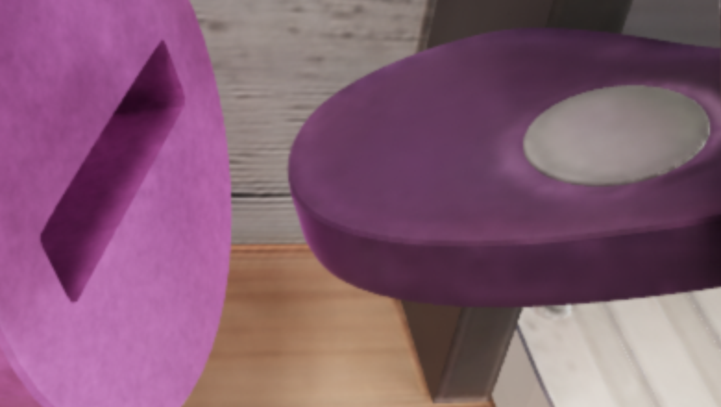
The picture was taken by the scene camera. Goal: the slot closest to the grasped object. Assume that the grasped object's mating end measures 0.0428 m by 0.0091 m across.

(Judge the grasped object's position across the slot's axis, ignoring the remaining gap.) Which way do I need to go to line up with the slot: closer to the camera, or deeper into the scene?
Closer to the camera.

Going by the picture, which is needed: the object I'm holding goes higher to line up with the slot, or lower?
higher

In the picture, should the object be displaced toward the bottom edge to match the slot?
No

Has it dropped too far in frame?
Yes
